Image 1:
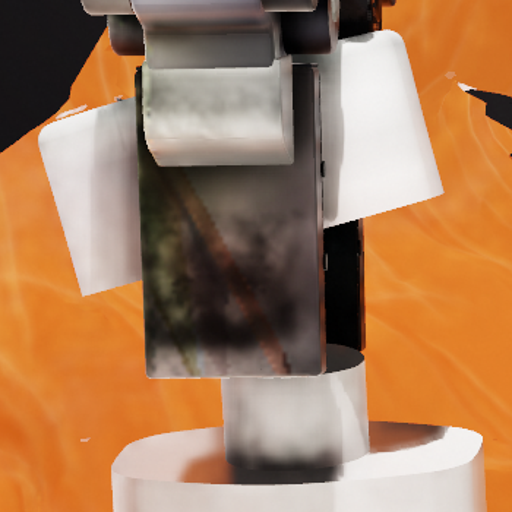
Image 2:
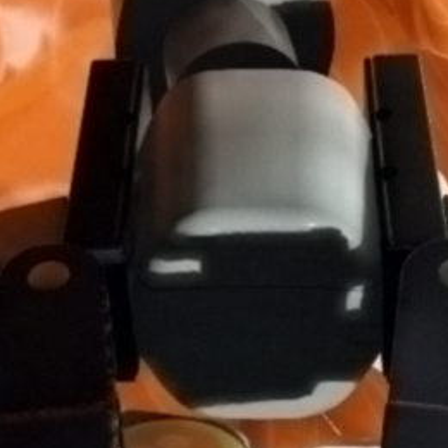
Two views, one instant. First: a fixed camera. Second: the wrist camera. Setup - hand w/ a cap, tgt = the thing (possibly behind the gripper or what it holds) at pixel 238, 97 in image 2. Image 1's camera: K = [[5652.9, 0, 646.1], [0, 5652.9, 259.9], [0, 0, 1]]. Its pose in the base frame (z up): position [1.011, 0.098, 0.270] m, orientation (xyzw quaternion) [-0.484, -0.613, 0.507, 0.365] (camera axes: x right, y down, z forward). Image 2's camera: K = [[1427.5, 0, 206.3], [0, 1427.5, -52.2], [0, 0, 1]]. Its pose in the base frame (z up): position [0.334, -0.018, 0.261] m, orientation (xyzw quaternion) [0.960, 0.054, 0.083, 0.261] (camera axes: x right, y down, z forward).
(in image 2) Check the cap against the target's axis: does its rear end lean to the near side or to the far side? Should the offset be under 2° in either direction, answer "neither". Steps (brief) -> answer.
Leading end at (258, 182)
20 mm back along its center line: (259, 324)
If it were straight, that would be at (286, 296)
The difference has a component of 26.3 px to the far side
At about 6.19 px/mm, that's 26.3 / 6.19 = 4.2 mm
Its rear end leans asin(4.2 / 20) = 12° that way, so its leading end points to the near side
Answer: far side
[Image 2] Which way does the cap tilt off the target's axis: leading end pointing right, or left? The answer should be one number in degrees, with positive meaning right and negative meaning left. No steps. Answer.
11
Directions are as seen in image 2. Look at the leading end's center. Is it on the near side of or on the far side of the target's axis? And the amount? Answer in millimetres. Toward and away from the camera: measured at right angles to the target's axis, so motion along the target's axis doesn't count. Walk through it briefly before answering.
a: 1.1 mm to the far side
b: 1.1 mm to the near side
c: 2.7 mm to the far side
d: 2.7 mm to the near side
Image 2: leading end at (258, 182), target at (238, 97)
Image 1: leading end at (264, 245), target at (292, 360)
Let g be the gap along the axis, d the offset away from image 2's camera, and s the offset to the right in image 2
s ≈ -0.2 mm
In image 2 it looks 11.0 mm out along the axis: 0.61 g + 0.79 d = 11.0
In image 1 it looks 14.2 mm out along the axis: 0.97 g - 0.23 s = 14.2
Solving: g = 14.6 mm, d = 2.7 mm
Answer: c
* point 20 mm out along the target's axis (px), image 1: (283, 200)
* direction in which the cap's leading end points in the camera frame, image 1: [0.27, 0.96, 0.04]
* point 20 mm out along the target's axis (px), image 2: (262, 195)
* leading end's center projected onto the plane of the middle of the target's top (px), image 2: (240, 112)
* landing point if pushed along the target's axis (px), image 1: (270, 361)
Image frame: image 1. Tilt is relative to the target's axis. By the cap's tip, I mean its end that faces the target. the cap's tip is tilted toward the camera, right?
yes
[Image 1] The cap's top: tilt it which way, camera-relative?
Toward the camera.
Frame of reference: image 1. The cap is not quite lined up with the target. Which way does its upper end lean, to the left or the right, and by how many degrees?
To the left, 12°
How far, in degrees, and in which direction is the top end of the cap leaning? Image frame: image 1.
12° to the left
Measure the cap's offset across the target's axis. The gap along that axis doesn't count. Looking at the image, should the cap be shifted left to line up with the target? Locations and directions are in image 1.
No
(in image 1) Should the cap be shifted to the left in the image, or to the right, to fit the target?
It should be shifted to the right.
